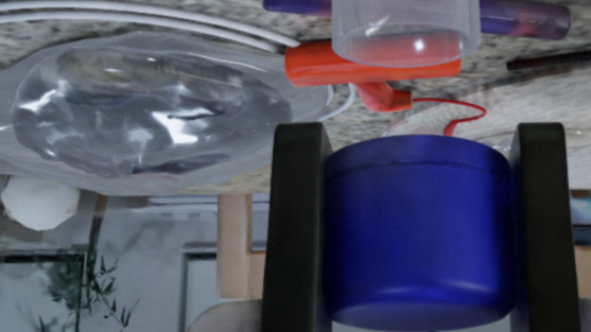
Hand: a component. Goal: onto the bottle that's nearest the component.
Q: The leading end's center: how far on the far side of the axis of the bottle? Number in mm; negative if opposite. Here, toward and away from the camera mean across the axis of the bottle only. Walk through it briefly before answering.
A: Leading end at x=414, y=170, bottle at x=406, y=46
Gap along the axis ≈ 21.1 mm
Pushed straight on, it lands at x=411, y=47
Its miss has a component of 1.0 px away from the camera
Scale that way ≈ 1.88 px/mm
Offset = 1.0 / 1.88 = 0.5 mm
So: 0.5
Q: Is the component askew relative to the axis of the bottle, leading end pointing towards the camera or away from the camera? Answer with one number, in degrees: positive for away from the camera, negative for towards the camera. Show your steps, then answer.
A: If it were straight, the component would be seen about 80° from end-on
It's seen about 70° from end-on
Its rear end leans 80 - 70 = 10° towards the camera, so its leading end points away from the camera
So: 10
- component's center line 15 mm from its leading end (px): x=416, y=262
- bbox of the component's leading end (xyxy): [320, 133, 509, 200]
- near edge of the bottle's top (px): x=405, y=19
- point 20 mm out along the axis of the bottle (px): x=409, y=163
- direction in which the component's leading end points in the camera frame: [-0.01, -0.89, 0.45]
